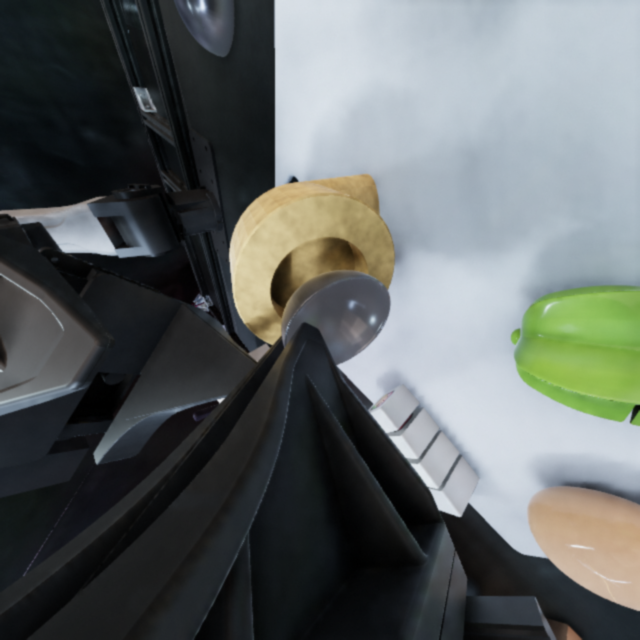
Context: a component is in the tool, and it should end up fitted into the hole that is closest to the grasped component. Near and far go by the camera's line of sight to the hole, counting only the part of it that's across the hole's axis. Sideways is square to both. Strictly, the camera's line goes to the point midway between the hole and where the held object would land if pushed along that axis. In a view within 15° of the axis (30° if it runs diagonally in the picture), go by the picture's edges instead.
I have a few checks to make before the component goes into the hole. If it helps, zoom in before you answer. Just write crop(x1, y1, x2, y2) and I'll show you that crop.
crop(200, 140, 430, 370)
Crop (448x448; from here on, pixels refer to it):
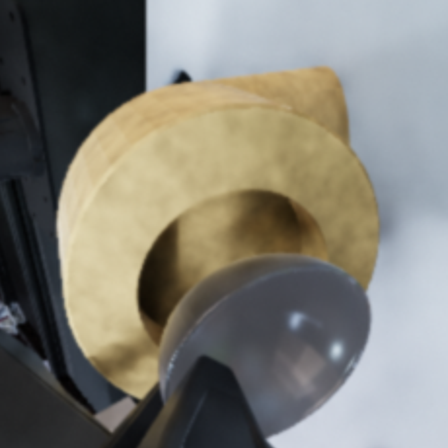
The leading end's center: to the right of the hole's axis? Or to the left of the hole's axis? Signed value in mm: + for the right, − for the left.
-4.6
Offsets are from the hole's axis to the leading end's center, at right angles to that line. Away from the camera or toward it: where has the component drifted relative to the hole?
Away from it
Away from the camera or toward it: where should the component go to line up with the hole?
Toward it
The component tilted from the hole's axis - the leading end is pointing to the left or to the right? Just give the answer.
Left
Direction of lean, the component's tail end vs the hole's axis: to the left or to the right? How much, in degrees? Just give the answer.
Right, 2 degrees
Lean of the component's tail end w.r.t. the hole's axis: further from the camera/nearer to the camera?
Further
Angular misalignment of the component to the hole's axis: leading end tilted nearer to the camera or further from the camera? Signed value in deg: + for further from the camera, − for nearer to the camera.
-5
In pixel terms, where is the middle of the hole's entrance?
(238, 289)
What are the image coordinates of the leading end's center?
(228, 305)
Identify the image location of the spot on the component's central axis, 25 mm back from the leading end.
(272, 365)
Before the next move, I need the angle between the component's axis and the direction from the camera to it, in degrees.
42 degrees
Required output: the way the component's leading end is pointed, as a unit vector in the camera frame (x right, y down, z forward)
[-0.41, -0.61, 0.67]
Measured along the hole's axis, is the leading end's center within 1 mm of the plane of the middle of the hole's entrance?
Yes
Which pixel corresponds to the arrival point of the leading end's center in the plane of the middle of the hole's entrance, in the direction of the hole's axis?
(227, 304)
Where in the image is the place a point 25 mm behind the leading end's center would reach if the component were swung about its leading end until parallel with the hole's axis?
(265, 362)
